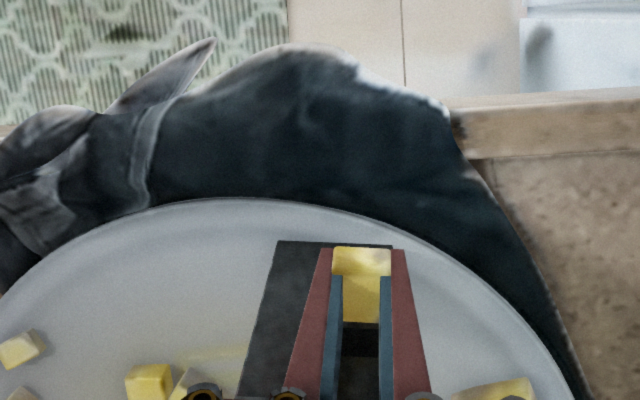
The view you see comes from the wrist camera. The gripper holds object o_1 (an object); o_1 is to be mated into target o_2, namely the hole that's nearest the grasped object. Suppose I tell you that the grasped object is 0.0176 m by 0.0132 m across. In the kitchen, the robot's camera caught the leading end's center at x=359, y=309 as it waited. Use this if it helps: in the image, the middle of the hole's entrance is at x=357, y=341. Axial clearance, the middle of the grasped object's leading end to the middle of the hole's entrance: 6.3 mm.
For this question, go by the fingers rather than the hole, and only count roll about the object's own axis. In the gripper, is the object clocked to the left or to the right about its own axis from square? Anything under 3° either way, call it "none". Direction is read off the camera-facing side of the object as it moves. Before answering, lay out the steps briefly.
Across its leading end, its midline runs from x=331, y=307 to x=387, y=311
Square in the fingers, that would run from x=331, y=307 to x=387, y=311
So it's rolled about 0°
Answer: none

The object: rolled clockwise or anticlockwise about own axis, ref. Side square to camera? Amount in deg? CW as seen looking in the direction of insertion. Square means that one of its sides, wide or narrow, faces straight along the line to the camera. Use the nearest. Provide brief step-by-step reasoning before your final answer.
Across its leading end, its midline runs from x=331, y=307 to x=387, y=311
Square to the camera, that would run from x=331, y=307 to x=387, y=311
So it's rolled about 0°
Answer: 0°

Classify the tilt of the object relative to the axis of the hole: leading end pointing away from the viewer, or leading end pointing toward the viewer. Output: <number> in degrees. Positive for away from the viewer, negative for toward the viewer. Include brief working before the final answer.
Leading end at x=359, y=309
10 mm back along its center line: x=360, y=284
If it were straight, that would be at x=361, y=279
The difference has a component of 3.2 px toward the viewer
At about 1.3 px/mm, that's 3.2 / 1.3 = 2.5 mm
Its back end leans asin(2.5 / 10) = 14° that way, so its leading end points away from the viewer
Answer: +14

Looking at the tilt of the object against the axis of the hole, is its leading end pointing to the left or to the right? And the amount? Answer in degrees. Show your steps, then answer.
Leading end at x=359, y=309
10 mm back along its center line: x=360, y=284
If it were straight, that would be at x=361, y=279
The difference has a component of 0.1 px to the left
At about 3.26 px/mm, that's 0.1 / 3.26 = 0.0 mm
Its back end leans asin(0.0 / 10) = 0° that way
Answer: 0°

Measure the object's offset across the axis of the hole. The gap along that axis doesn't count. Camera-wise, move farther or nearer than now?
Nearer

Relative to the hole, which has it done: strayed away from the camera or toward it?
away

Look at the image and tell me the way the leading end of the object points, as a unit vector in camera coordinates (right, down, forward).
[-0.01, 0.86, 0.51]

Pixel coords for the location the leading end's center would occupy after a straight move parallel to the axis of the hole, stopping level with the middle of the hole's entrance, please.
x=358, y=327
